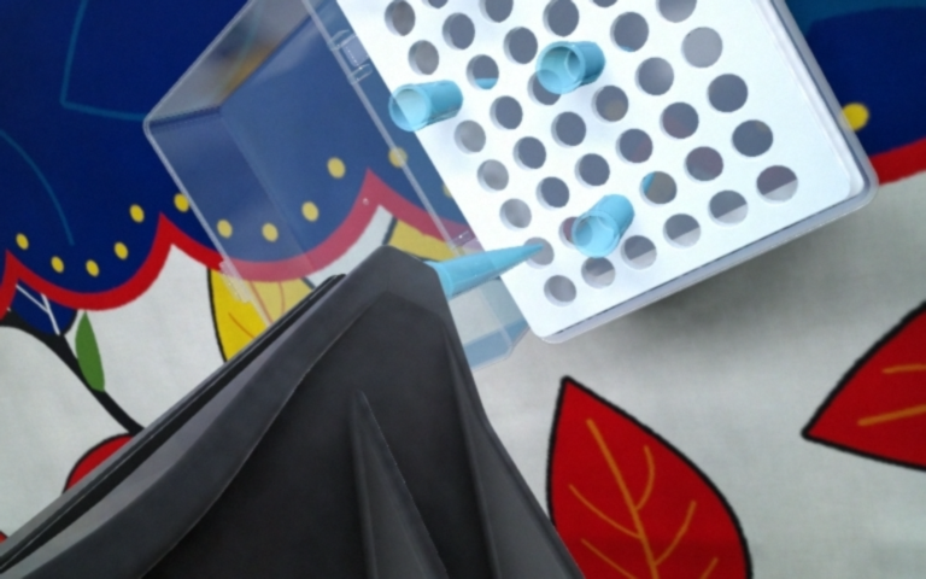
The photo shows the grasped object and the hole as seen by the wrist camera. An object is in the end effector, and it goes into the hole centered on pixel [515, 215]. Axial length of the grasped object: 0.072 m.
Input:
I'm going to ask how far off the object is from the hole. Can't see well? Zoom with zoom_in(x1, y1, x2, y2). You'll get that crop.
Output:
zoom_in(460, 160, 610, 310)
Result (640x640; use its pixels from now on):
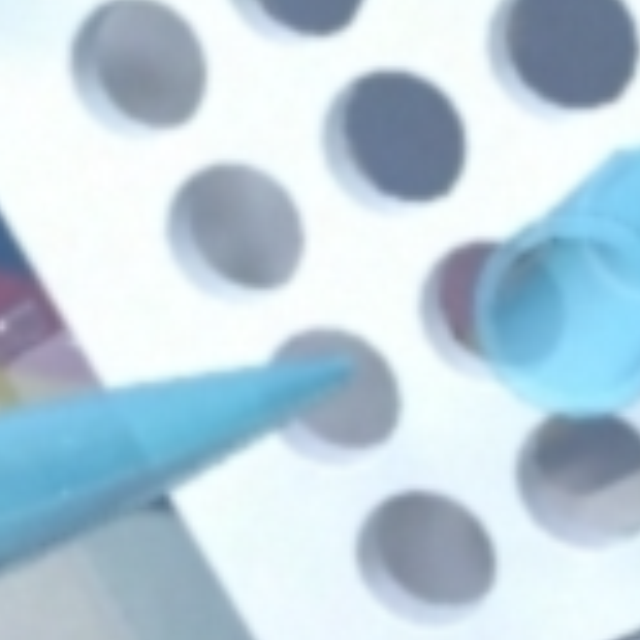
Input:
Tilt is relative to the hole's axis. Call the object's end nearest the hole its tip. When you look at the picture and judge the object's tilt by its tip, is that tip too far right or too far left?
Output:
The tip is too far right.
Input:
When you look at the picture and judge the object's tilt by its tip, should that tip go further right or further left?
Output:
The tip should go further left.
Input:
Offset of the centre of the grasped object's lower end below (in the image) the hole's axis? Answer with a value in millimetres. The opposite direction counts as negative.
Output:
6
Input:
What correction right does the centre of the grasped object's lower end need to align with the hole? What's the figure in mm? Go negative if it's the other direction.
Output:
-7
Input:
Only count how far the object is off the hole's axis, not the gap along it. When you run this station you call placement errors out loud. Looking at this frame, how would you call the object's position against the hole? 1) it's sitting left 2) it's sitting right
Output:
2
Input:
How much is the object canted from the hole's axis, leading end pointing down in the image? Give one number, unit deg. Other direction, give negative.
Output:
8
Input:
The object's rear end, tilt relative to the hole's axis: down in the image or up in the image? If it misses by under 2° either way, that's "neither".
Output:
Up
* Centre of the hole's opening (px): x=233, y=236
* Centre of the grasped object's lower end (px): x=343, y=370
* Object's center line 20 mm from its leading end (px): x=194, y=422
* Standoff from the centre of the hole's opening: 2 mm
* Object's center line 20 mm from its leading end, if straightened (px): x=220, y=482
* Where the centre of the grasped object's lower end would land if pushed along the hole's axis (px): x=355, y=359
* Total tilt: 9°
